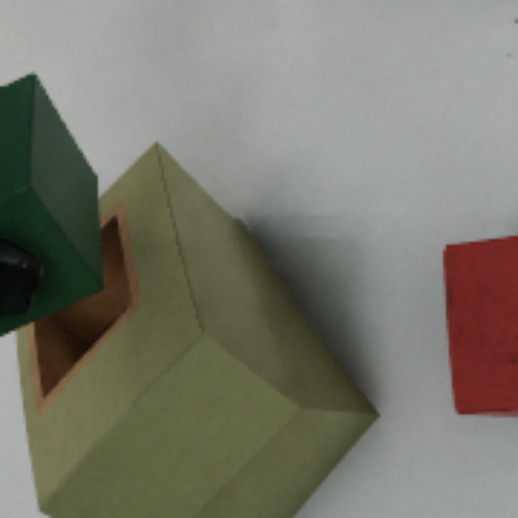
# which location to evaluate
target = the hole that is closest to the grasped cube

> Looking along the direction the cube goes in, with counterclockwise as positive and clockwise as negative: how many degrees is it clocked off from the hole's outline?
-9.5°

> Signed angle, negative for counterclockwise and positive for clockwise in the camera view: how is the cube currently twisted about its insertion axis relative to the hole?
9.5°

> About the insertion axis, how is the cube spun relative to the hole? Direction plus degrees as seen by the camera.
CW 9.5°

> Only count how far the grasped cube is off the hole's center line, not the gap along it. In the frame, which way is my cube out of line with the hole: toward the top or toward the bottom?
top

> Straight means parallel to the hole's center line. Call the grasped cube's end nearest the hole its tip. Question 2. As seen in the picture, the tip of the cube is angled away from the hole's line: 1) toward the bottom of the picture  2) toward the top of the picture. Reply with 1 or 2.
1

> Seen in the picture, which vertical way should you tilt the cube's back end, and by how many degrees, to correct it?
Down, 9.3°

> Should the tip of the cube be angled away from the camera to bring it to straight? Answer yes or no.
no
